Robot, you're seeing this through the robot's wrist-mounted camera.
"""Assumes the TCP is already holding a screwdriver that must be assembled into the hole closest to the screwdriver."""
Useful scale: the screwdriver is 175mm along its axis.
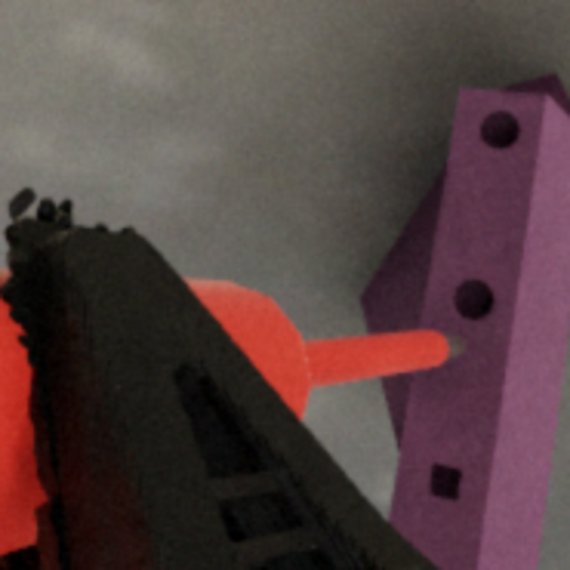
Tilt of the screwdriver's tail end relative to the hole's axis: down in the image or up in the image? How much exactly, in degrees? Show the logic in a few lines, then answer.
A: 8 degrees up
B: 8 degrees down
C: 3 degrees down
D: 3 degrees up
Leading end at (456, 344)
50 mm back along its center line: (350, 359)
If it were straight, that would be at (342, 296)
The difference has a component of 52.5 px down in the image
At about 7.21 px/mm, that's 52.5 / 7.21 = 7.3 mm
Its tail end leans asin(7.3 / 50) = 8° that way, so its leading end points up in the image
Answer: B

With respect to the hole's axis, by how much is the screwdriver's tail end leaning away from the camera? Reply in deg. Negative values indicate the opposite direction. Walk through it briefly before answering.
Leading end at (456, 344)
50 mm back along its center line: (350, 359)
If it were straight, that would be at (342, 296)
The difference has a component of 30.4 px toward the camera
At about 6.73 px/mm, that's 30.4 / 6.73 = 4.5 mm
Its tail end leans asin(4.5 / 50) = 5° that way, so its leading end points away from the camera
Answer: -5

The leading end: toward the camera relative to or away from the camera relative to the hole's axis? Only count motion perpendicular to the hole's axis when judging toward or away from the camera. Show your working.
Leading end at (456, 344), hole at (473, 299)
Gap along the axis ≈ 6.2 mm
Pushed straight in, it lands at (468, 349)
Its miss has a component of 14.6 px toward the camera
Scale that way ≈ 5.66 px/mm
Offset = 14.6 / 5.66 = 2.6 mm
Answer: Toward

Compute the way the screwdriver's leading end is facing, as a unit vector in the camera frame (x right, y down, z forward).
[0.50, 0.19, 0.84]

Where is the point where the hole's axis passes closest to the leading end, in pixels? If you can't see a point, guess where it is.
(462, 293)
